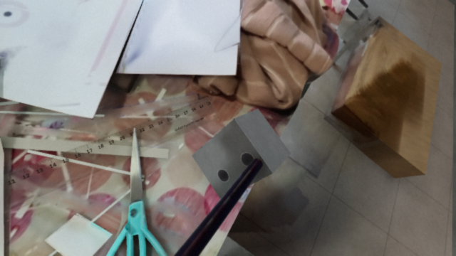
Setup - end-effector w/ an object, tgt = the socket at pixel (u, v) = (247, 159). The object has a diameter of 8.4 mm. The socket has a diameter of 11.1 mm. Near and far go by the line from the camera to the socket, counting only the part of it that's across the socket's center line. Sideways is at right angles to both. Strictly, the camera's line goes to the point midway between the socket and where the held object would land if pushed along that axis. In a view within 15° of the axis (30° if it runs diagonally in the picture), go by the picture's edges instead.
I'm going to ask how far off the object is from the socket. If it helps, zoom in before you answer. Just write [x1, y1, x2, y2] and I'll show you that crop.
[210, 110, 310, 210]
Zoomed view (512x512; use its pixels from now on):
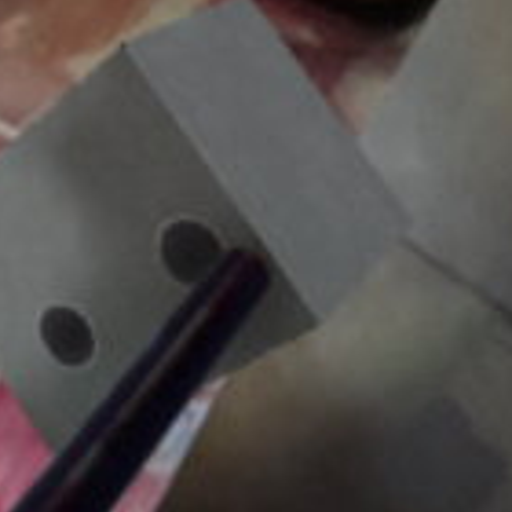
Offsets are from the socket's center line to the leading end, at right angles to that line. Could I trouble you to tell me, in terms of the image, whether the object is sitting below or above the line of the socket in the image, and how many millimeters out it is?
Below, 6.8 mm
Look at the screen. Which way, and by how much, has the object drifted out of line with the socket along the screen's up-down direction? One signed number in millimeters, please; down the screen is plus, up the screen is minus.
+6.8 mm
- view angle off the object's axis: 37.4 degrees
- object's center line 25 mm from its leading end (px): (167, 372)
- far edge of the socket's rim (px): (168, 273)
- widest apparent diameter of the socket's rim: 76 px
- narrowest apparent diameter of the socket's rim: 59 px
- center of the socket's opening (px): (191, 254)
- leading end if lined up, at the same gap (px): (175, 266)
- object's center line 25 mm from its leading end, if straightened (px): (155, 351)
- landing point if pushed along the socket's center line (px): (258, 260)
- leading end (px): (243, 273)
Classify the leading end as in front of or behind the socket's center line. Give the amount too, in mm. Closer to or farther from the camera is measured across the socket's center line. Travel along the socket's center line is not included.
8.5 mm in front
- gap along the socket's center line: 4.8 mm
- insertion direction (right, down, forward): [0.54, -0.25, 0.80]
